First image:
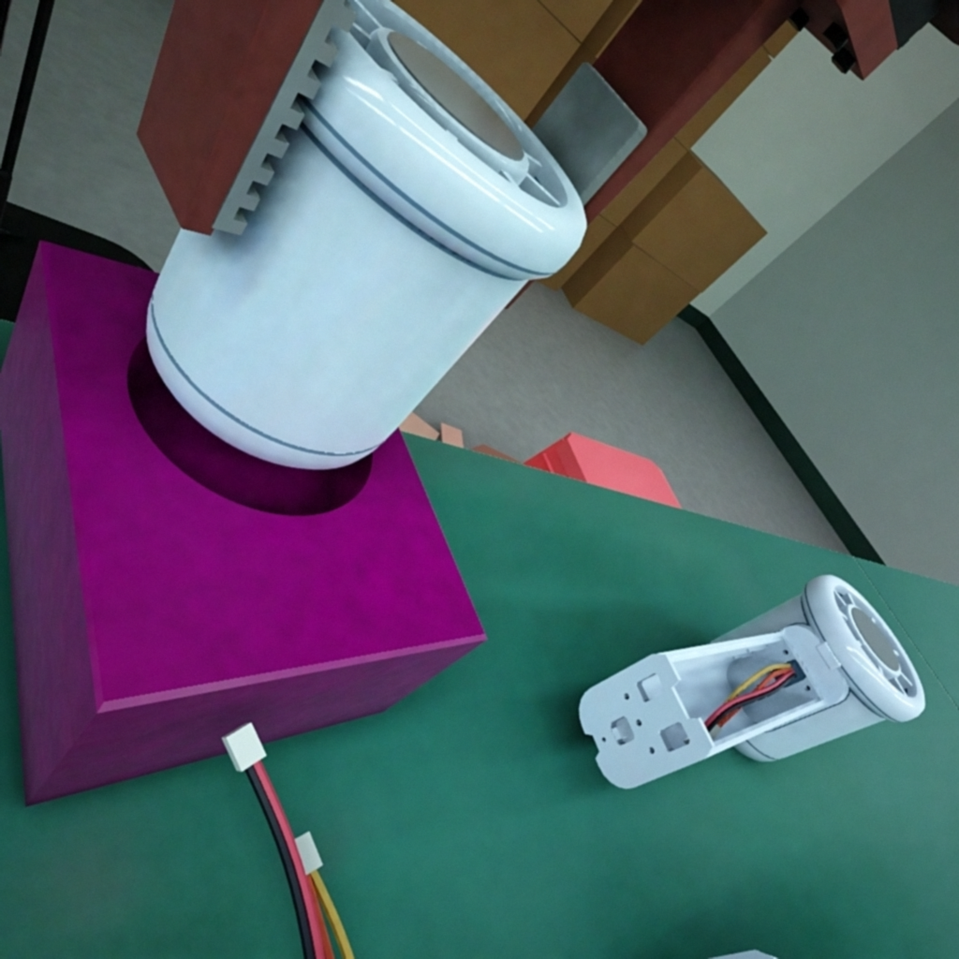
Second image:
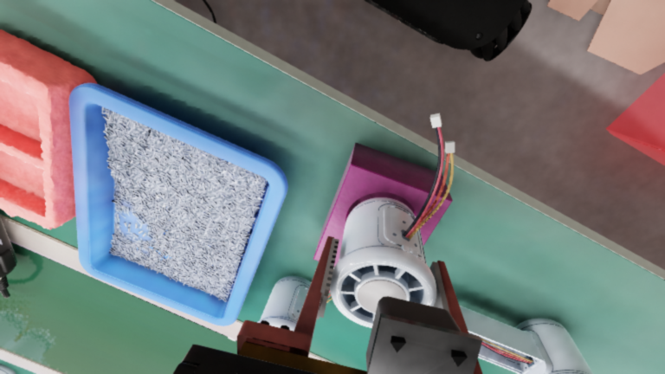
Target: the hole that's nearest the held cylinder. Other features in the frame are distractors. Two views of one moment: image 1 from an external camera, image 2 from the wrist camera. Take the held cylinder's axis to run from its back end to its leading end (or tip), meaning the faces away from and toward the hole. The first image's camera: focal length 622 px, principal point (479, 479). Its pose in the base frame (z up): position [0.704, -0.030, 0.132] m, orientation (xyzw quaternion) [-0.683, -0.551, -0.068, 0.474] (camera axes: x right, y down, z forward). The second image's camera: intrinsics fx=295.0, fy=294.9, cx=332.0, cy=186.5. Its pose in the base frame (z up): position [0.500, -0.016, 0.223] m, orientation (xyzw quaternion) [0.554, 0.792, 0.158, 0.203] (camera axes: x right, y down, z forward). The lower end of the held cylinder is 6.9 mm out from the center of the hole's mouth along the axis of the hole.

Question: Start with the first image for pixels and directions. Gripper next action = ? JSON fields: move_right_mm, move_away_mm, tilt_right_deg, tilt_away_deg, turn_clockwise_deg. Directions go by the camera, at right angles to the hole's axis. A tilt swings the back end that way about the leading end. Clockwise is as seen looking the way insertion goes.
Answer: {"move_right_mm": 2.1, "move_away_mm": -1.8, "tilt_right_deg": 0, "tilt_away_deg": 0, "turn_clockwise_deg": 0}
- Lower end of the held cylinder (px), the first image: (272, 377)
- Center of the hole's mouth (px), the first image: (264, 410)
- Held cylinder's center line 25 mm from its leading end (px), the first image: (332, 287)
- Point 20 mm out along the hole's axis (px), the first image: (308, 344)
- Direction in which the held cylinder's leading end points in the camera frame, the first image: [-0.62, 0.57, 0.54]
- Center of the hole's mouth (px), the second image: (380, 223)
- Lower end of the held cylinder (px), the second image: (381, 225)
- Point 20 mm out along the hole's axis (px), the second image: (380, 240)
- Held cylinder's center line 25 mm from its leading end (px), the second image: (381, 248)
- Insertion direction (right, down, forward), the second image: [0.15, -0.48, 0.87]
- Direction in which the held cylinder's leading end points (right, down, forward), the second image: [0.14, -0.48, 0.87]
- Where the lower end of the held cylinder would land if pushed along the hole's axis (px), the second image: (381, 219)
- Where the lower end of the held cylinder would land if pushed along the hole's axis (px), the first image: (258, 399)

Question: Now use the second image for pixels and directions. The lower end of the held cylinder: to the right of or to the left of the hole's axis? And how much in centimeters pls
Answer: 0.04 cm right

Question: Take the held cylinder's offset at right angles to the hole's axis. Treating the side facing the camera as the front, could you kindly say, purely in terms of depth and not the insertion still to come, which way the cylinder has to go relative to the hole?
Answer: Toward the back

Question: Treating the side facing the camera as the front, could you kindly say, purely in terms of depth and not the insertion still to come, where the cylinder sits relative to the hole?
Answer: In front of it
